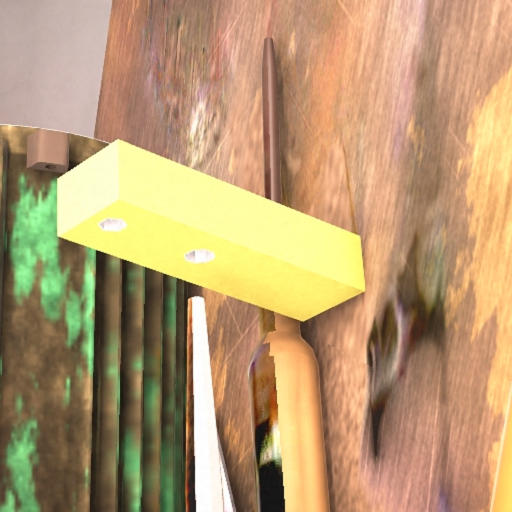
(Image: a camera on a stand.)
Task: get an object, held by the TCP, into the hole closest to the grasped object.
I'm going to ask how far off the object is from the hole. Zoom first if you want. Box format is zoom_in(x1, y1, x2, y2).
zoom_in(110, 190, 300, 380)
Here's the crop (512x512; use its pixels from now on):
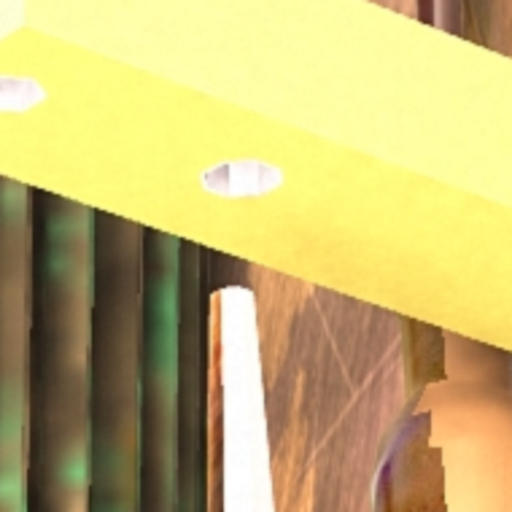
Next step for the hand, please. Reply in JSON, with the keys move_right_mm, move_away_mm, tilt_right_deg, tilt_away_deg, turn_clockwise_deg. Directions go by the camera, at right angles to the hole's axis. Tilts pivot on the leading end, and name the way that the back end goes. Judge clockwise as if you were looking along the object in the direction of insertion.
{"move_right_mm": 1.8, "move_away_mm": 2.3, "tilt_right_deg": 0, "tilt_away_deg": 0, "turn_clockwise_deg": 0}
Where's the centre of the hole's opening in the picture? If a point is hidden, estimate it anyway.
[241, 178]
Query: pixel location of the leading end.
[232, 296]
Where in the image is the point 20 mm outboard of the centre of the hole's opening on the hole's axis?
[247, 316]
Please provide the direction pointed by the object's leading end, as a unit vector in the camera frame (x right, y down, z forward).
[-0.05, -0.89, 0.45]
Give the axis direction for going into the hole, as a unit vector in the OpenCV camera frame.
[-0.05, -0.89, 0.45]
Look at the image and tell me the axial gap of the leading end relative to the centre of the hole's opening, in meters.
0.0182 m
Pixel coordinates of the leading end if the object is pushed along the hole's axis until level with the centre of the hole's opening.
[227, 171]
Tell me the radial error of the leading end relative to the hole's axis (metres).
0.0029 m
